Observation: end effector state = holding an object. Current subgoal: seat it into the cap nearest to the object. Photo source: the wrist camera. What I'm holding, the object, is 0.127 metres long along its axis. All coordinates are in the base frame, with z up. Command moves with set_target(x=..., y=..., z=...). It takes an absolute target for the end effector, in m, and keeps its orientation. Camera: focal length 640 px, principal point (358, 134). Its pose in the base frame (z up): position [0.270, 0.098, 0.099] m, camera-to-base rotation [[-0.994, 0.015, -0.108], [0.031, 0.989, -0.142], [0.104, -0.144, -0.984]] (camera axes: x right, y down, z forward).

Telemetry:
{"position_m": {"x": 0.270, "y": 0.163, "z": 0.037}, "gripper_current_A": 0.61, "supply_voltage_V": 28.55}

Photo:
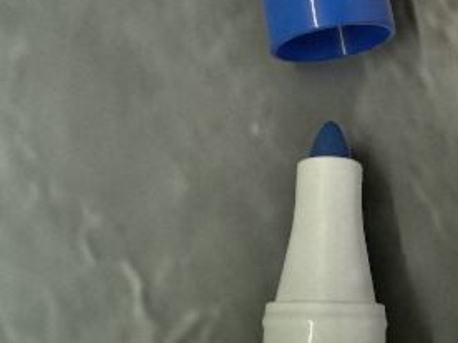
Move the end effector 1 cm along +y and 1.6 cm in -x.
set_target(x=0.254, y=0.173, z=0.037)

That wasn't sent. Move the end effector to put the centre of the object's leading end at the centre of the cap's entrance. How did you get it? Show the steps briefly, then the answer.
Now at {"x": 0.270, "y": 0.163, "z": 0.037}
Move by {"x": 0.000, "y": -0.009, "z": 0.000}
x: 0.270 + 0.000 = 0.270
y: 0.163 - 0.009 = 0.154
z: 0.037 + 0.000 = 0.037
Answer: set_target(x=0.270, y=0.154, z=0.037)

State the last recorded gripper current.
0.61 A
